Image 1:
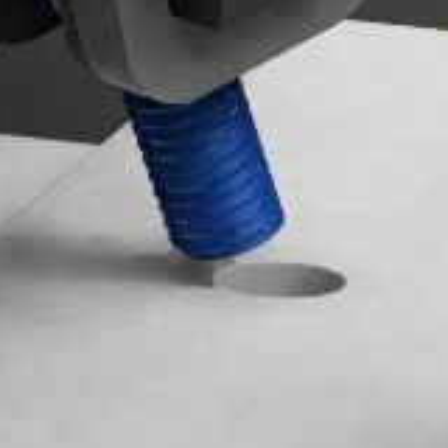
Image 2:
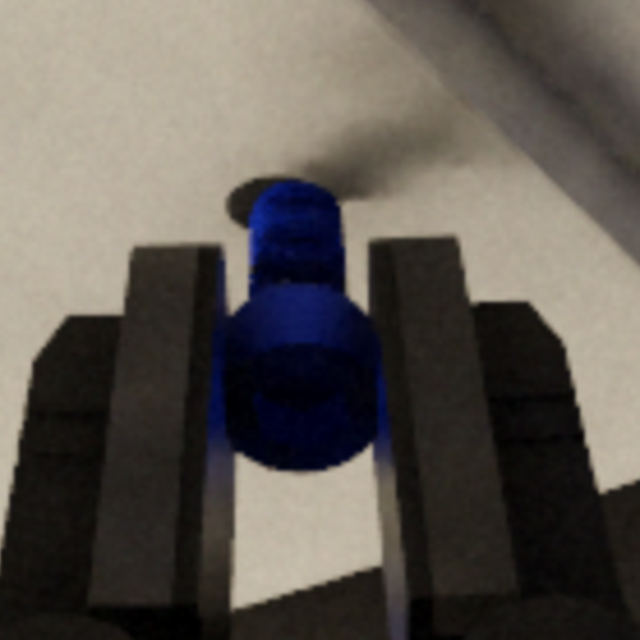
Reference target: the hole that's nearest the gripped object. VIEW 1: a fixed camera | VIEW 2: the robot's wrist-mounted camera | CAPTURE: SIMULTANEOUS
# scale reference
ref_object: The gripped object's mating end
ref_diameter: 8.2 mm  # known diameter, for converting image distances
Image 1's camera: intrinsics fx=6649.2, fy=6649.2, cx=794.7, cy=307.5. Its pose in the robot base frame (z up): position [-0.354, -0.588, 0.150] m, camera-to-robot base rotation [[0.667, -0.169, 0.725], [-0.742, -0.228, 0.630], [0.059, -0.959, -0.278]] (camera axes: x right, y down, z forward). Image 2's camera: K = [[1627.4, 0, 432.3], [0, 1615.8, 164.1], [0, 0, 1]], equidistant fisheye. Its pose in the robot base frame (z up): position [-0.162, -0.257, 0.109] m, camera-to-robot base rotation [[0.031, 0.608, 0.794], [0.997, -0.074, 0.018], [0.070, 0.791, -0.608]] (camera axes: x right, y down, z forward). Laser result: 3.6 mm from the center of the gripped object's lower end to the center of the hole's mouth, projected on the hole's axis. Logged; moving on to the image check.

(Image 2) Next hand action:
Swing the gripped object's back end 23.1° further from the camera, pivoting on its leading end. Move the gripped object 1.8 mm to the left and 3.3 mm further from the camera. Then slide it straight in.
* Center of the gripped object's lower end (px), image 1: [228, 229]
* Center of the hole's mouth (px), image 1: [280, 278]
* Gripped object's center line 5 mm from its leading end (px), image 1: [208, 169]
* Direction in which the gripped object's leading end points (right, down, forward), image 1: [0.23, 0.82, 0.52]
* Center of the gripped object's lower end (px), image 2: [296, 216]
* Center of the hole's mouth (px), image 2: [276, 206]
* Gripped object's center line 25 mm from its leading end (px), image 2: [300, 384]
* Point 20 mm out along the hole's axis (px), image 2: [279, 394]
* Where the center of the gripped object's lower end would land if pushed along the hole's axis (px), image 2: [295, 184]
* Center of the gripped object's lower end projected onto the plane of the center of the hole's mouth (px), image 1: [226, 278]
